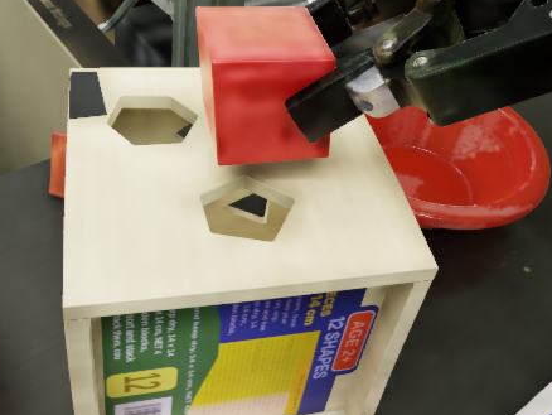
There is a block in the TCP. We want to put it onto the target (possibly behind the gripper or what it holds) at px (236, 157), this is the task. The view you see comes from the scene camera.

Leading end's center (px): x=263, y=128
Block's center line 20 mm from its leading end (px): x=267, y=90
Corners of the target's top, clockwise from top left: x=67, y=67, x=342, y=66, x=442, y=268, x=61, y=308
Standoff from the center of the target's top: 14.6 mm
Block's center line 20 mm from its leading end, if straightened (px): x=269, y=90
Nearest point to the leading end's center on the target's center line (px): x=239, y=131

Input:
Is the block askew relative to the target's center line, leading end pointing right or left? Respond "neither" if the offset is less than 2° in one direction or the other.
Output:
neither

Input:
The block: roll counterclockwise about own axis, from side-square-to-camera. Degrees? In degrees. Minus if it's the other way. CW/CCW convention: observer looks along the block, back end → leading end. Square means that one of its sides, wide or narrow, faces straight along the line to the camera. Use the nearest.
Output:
+16

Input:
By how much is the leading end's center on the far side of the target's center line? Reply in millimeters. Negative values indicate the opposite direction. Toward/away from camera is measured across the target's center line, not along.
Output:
+4.6

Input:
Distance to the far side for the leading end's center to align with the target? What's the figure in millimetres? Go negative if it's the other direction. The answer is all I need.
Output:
-4.6
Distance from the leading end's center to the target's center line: 11.2 mm
